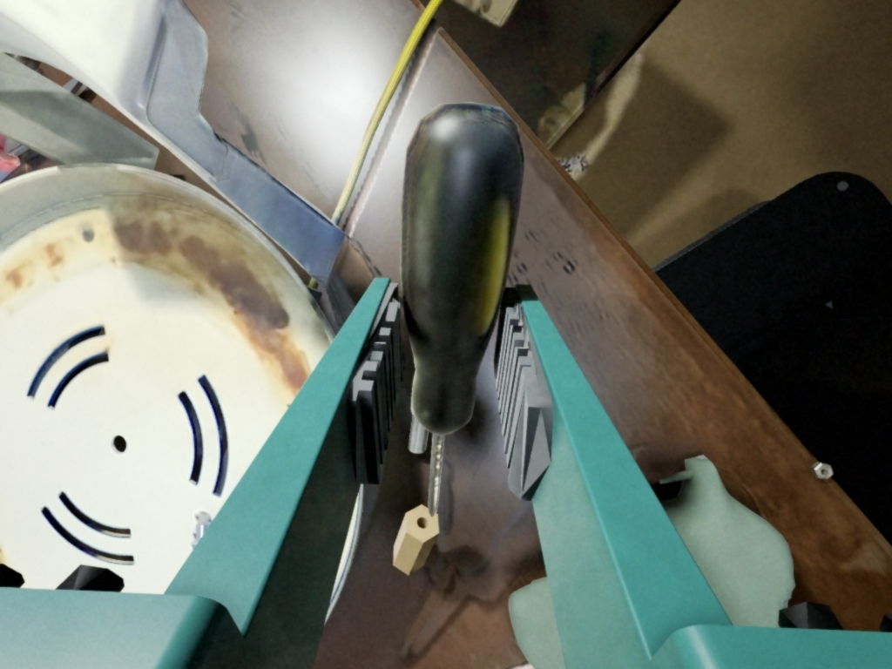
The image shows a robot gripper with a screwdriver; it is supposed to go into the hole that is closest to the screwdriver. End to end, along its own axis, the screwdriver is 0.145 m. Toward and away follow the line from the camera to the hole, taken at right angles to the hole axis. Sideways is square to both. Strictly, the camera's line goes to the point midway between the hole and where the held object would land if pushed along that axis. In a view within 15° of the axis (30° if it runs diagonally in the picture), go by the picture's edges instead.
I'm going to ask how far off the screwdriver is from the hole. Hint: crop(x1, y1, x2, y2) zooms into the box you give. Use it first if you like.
crop(380, 450, 490, 560)
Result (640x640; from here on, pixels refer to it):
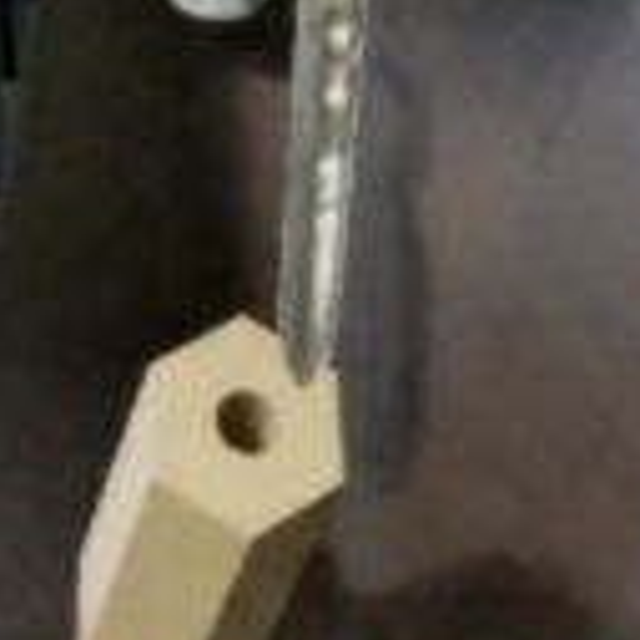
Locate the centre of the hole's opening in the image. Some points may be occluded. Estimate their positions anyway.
(247, 422)
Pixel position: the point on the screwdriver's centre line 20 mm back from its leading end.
(321, 210)
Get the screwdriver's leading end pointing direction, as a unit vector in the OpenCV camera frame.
[-0.08, 0.84, 0.54]
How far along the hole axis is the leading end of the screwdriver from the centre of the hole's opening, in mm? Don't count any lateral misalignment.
11.1 mm
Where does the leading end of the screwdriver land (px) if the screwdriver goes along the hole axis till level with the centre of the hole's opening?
(268, 458)
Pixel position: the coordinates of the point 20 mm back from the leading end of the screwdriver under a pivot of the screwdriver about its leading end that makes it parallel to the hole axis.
(371, 225)
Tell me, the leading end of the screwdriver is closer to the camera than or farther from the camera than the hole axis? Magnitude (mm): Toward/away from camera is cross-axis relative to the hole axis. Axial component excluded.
1.7 mm closer
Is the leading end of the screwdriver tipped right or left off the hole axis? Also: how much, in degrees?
10 degrees right
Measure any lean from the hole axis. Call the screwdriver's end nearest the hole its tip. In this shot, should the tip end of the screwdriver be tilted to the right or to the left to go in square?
It should be tilted to the left.
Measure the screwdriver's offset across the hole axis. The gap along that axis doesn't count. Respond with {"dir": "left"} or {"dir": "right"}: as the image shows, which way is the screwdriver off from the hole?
{"dir": "right"}
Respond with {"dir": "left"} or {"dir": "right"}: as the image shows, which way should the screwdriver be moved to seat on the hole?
{"dir": "left"}
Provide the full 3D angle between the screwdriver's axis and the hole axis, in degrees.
10
